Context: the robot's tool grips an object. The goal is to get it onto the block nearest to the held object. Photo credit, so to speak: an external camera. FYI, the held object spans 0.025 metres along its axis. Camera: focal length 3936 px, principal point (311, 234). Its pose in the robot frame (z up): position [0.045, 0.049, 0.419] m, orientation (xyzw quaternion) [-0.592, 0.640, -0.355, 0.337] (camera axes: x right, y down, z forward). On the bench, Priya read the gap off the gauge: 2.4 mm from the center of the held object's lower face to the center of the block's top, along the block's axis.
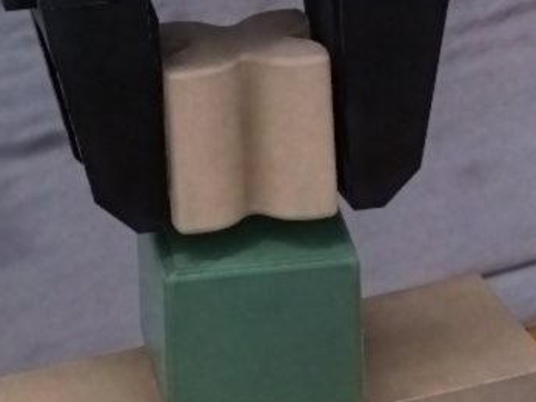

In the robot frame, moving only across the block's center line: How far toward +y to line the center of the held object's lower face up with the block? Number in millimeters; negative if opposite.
0
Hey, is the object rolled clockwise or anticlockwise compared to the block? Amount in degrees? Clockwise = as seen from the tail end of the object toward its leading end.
0°
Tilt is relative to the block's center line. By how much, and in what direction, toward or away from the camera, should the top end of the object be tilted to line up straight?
10° toward the camera
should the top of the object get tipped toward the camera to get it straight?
yes
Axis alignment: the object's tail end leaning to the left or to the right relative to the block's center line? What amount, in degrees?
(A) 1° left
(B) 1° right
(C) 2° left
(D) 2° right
C
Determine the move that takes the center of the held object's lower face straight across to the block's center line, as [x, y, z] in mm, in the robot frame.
[0.0, 0.3, 0.0]
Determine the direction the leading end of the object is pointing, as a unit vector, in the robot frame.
[-0.18, -0.03, -0.98]
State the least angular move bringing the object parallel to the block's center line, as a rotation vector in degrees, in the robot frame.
[2, -10, 0]
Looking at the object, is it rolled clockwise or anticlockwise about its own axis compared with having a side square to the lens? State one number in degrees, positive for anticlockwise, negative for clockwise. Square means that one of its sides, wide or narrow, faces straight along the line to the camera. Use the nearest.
8
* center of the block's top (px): (244, 214)
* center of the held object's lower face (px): (246, 199)
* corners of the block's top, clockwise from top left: (134, 175), (321, 155), (359, 253), (164, 275)
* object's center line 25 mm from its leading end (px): (235, 39)
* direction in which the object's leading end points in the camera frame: [0.05, 0.93, 0.36]
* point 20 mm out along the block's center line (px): (241, 96)
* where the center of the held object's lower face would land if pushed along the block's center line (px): (246, 213)
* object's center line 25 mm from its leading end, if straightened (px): (242, 51)
